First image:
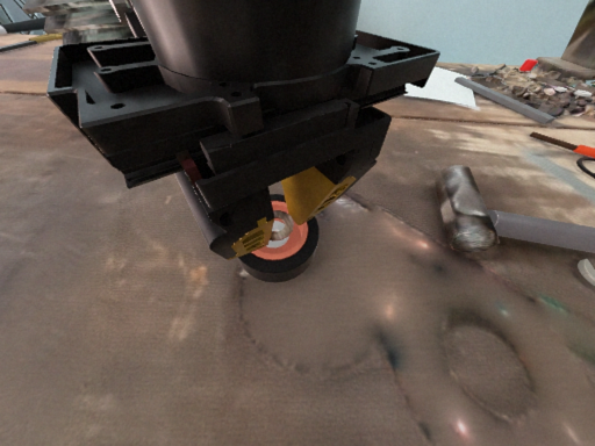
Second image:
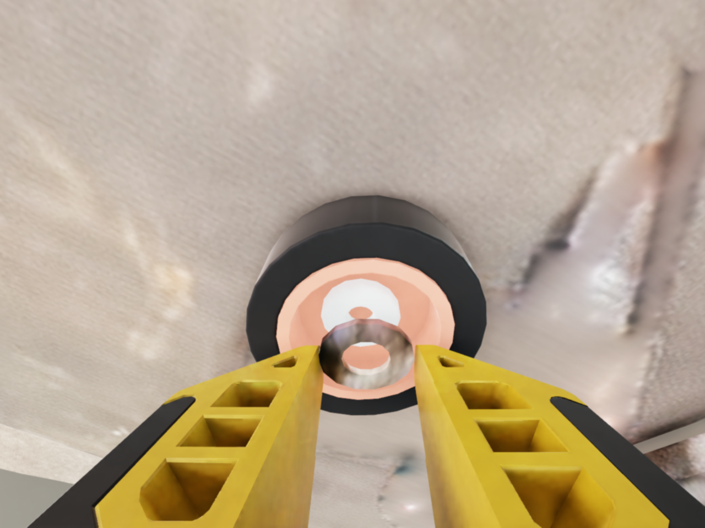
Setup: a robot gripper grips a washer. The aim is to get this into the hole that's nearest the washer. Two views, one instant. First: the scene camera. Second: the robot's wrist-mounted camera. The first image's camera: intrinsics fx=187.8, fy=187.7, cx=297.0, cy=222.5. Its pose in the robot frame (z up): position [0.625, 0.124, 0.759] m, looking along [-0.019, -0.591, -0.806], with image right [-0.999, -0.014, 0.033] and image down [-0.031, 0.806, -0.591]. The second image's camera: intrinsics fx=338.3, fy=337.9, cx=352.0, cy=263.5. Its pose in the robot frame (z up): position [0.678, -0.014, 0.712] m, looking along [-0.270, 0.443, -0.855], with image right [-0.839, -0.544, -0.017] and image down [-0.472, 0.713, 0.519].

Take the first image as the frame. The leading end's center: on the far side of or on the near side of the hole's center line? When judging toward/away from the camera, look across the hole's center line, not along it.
Near side
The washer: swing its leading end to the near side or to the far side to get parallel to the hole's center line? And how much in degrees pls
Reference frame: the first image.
1 degree to the near side
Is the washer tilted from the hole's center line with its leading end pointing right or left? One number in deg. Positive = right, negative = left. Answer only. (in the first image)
0
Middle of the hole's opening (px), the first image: (274, 227)
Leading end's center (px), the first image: (276, 225)
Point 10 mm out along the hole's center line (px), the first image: (273, 219)
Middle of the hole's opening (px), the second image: (363, 339)
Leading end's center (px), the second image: (366, 353)
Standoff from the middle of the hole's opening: 3.6 mm
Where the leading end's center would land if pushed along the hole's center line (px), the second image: (365, 344)
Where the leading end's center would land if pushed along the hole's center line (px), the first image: (276, 228)
